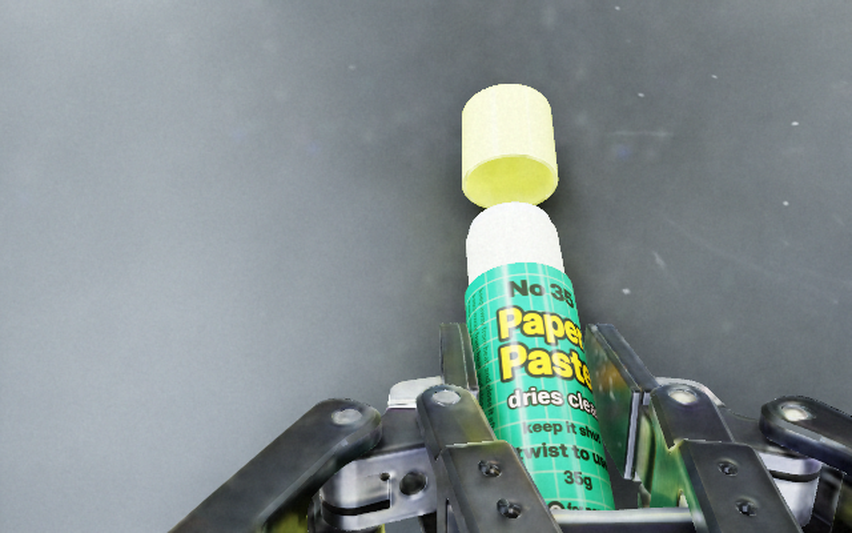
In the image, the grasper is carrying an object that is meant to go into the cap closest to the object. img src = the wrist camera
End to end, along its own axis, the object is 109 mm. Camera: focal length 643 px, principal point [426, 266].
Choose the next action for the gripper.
Tilt the object's tail end 3 degrees left and 9 degrees away from the camera, pivoting on its leading end. Shift the object 0.6 mm right and 2.0 mm away from the camera. Then slide it straight in.
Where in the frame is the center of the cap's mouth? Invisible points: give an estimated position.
[509, 184]
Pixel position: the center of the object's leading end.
[510, 229]
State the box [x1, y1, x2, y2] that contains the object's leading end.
[469, 200, 551, 255]
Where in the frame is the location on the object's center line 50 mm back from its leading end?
[528, 376]
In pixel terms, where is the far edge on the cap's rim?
[510, 208]
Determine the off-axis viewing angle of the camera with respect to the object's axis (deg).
49 degrees
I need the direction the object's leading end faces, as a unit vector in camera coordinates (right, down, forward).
[-0.01, -0.78, 0.62]
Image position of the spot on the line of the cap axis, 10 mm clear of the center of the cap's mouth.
[511, 210]
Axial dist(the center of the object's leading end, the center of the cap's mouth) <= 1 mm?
no
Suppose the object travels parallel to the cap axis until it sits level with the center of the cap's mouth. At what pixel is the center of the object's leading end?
[507, 180]
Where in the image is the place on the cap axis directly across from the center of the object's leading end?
[512, 232]
